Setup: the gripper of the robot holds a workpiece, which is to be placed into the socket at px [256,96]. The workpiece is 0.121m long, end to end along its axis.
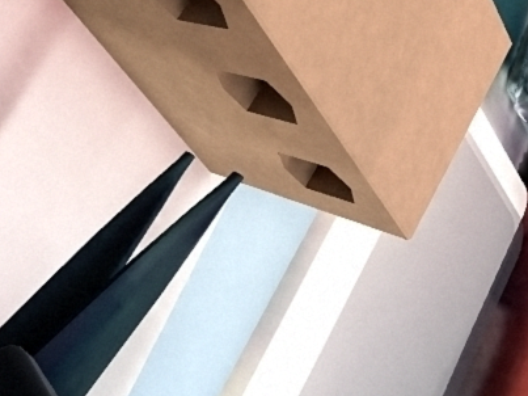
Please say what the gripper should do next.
Tilt the workpiece's tail end 8° right, pivoting on its leading end. Move the workpiece 0.9 cm away from the camera. Then slide it straight in.
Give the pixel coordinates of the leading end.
(214, 162)
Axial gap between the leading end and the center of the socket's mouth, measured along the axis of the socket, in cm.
1.5 cm
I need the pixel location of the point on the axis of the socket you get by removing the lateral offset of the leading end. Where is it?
(205, 177)
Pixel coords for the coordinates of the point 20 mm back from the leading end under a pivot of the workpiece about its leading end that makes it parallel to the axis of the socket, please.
(134, 290)
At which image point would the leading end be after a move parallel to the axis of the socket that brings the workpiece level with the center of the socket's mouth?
(268, 76)
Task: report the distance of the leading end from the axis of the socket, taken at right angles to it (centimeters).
0.9
